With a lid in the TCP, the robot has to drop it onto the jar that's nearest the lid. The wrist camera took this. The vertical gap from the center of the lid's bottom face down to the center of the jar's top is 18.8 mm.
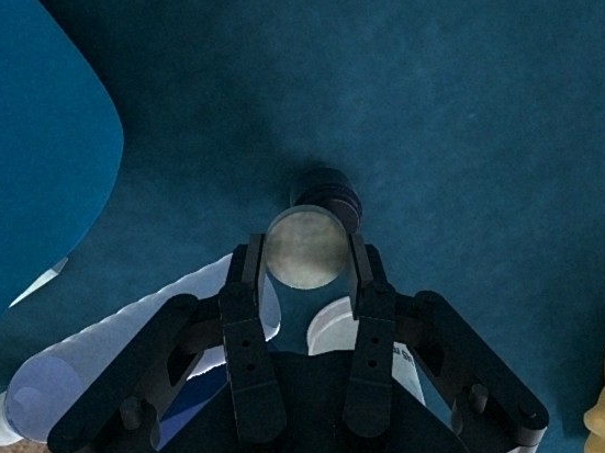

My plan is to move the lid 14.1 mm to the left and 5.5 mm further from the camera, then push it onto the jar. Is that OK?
No. That move goes the wrong way. Swing the lid's tail end 12° further from the camera, pivoting on its leading end. Shift the lid 14.1 mm to the right and 5.5 mm further from the camera. Then slide it straight on.
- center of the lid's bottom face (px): (306,242)
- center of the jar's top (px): (330,225)
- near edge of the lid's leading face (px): (297,205)
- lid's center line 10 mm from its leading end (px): (306,251)
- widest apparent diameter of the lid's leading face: 82 px
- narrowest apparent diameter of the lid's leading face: 75 px
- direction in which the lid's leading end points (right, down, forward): [-0.09, -0.27, 0.96]
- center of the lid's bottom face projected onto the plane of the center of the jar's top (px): (303,222)
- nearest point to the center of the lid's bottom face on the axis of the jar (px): (335,245)
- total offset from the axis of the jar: 15.1 mm
